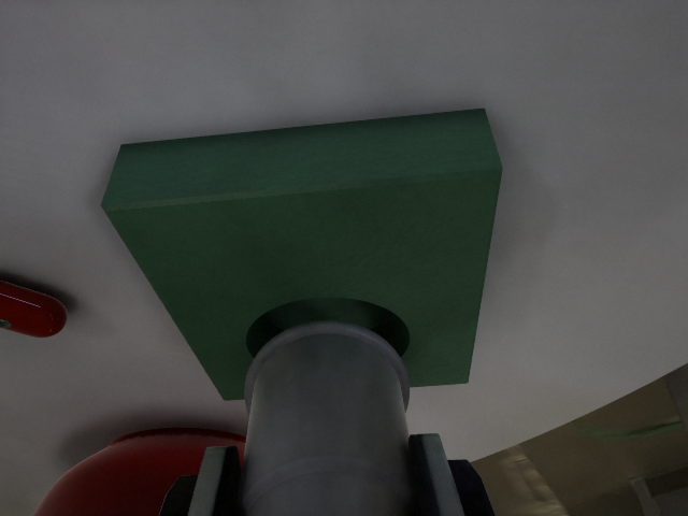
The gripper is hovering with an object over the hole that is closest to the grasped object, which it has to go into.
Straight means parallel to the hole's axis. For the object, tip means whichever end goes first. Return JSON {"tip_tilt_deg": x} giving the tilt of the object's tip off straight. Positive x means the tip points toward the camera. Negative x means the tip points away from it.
{"tip_tilt_deg": -30}

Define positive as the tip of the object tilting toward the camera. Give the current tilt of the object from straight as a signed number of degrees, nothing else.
-30

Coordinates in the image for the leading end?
(327, 389)

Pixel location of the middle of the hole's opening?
(328, 343)

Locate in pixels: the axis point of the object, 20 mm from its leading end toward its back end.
(327, 435)

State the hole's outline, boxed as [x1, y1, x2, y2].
[245, 297, 409, 380]

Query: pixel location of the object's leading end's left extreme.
(246, 391)

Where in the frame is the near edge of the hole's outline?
(327, 297)

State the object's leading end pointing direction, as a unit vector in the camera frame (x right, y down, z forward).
[-0.03, -0.36, 0.93]

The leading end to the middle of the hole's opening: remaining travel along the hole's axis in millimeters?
15.3 mm

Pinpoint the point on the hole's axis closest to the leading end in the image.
(328, 390)

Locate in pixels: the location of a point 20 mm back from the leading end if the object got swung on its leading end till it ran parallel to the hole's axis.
(328, 459)

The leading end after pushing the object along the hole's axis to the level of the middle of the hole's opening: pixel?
(326, 343)

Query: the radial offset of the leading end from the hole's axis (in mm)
0.7 mm
